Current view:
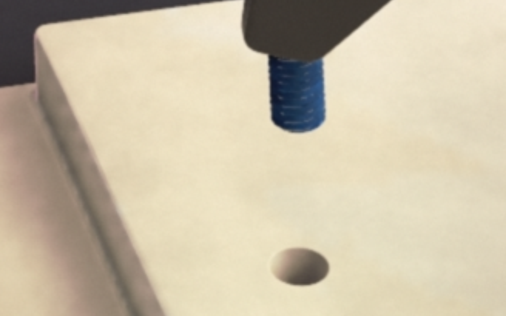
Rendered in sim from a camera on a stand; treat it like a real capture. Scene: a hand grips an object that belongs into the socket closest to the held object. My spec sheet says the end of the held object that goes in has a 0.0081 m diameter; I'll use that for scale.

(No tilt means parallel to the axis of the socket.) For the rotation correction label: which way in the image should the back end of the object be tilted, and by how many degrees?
Right, 5°
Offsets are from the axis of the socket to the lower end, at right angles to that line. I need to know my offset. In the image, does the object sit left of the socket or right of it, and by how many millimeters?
Left of it, 1.7 mm
